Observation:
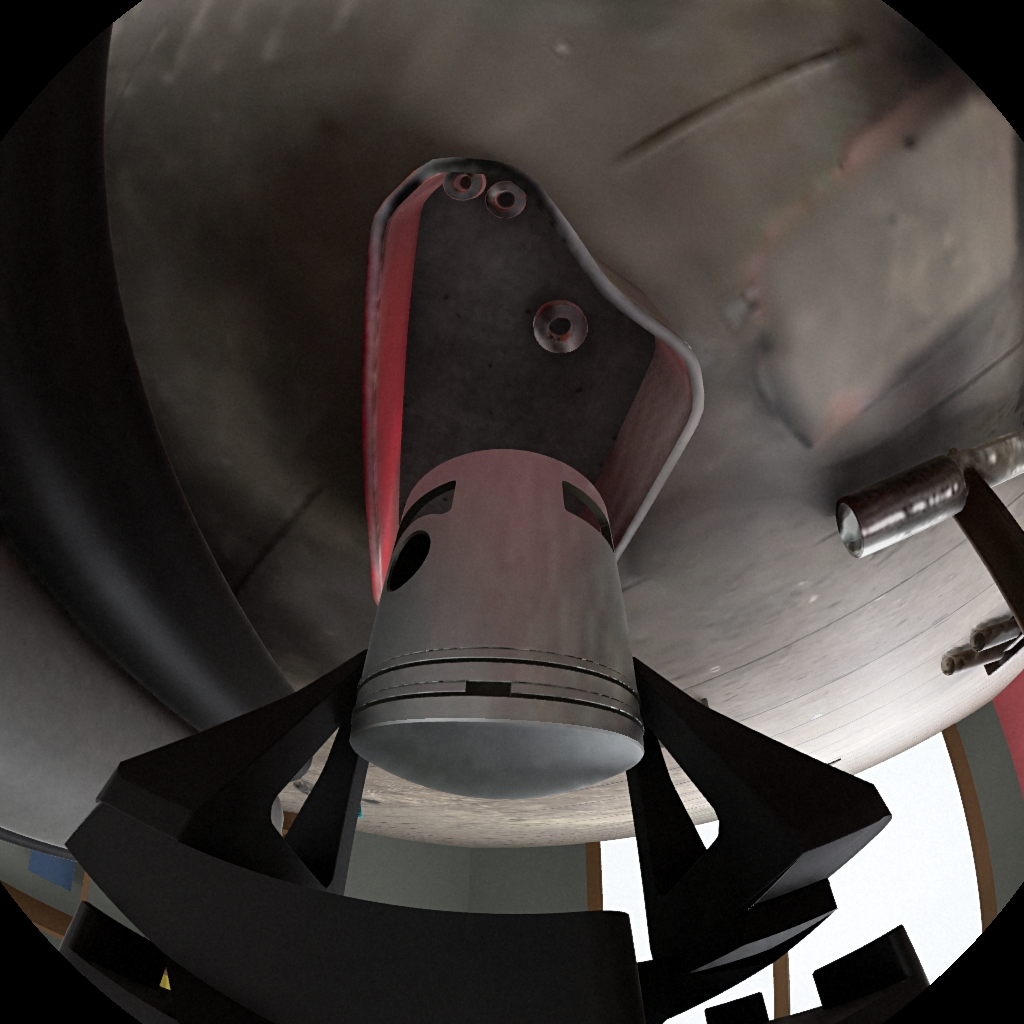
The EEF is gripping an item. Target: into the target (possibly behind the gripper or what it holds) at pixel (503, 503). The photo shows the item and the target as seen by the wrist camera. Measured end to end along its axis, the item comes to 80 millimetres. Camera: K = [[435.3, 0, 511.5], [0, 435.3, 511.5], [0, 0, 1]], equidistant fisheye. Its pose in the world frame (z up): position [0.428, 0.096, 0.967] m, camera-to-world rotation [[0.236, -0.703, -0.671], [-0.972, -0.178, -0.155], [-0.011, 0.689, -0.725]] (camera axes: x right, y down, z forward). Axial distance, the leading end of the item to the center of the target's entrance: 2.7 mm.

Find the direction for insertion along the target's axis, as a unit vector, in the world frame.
[0.00, 0.00, -1.00]
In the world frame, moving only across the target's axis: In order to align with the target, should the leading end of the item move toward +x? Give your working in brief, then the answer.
Move to the right ≈ -1.1 mm, along [0.20, -0.98, 0.00]
Move away from the viewer ≈ -10.8 mm, along [-0.98, -0.20, 0.00]
x: -1.1 × 0.2 + -10.8 × -0.98 = 10.4 mm
So: Yes
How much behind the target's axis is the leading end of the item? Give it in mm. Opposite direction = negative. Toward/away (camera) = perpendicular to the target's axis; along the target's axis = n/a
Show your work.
Leading end at [505, 533], target at [503, 503]
Gap along the axis ≈ 2.7 mm
Pushed straight in, it lands at [505, 527]
Its miss has a component of 24.5 px away from the viewer
Scale that way ≈ 2.26 px/mm
Offset = 24.5 / 2.26 = 10.8 mm
So: 10.8
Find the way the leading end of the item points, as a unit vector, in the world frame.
[0.00, -0.01, -1.00]
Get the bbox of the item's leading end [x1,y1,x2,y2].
[403, 449, 607, 594]
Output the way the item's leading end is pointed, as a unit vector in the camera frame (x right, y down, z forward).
[0.02, -0.69, 0.73]
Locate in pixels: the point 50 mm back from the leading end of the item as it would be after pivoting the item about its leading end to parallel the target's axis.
[501, 677]
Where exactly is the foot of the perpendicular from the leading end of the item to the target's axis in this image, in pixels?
[502, 509]
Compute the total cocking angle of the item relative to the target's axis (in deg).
1°
